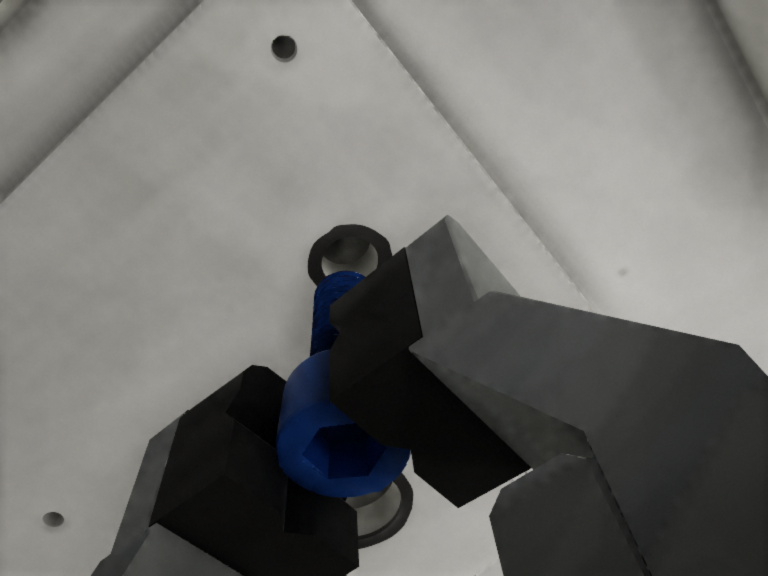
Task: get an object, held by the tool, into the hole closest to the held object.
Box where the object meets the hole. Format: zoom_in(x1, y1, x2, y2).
zoom_in(190, 180, 510, 500)
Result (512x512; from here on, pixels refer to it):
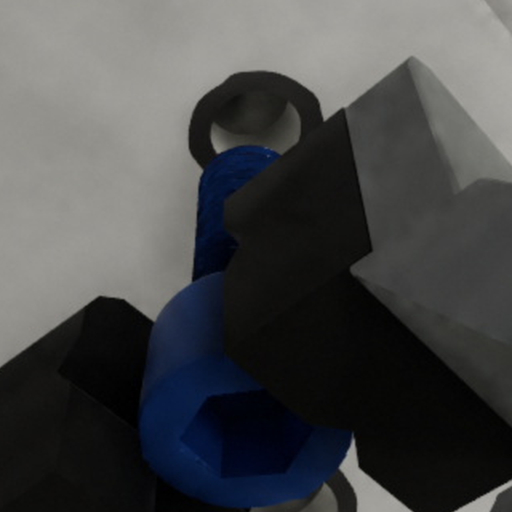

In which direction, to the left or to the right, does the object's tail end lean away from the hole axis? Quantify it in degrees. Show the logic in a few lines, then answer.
Leading end at [248, 185]
20 mm back along its center line: [244, 340]
If it were straight, that would be at [279, 319]
The difference has a component of 39.3 px to the left
At about 15.26 px/mm, that's 39.3 / 15.26 = 2.6 mm
Its tail end leans asin(2.6 / 20) = 7° that way, so its leading end points to the right
Answer: 7° left

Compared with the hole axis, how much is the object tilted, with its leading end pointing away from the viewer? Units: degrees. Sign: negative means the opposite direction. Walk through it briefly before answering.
If it were straight, the object would be seen about 27° from end-on
It's seen about 31° from end-on
Its tail end leans 31 - 27 = 4° away from the viewer, so its leading end points toward the viewer
Answer: -4

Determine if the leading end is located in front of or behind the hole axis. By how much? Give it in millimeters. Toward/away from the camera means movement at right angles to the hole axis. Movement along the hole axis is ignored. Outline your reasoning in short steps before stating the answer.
Leading end at [248, 185], hole at [256, 133]
Gap along the axis ≈ 13.5 mm
Pushed straight in, it lands at [234, 123]
Its miss has a component of 15.4 px toward the viewer
Scale that way ≈ 9.64 px/mm
Offset = 15.4 / 9.64 = 1.6 mm
Answer: 1.6 mm in front

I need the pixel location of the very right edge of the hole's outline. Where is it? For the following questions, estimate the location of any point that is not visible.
[301, 122]

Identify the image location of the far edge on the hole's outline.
[266, 173]

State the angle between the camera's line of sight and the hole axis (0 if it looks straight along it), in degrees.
24

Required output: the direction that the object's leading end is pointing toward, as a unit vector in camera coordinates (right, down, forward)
[-0.04, -0.50, 0.86]
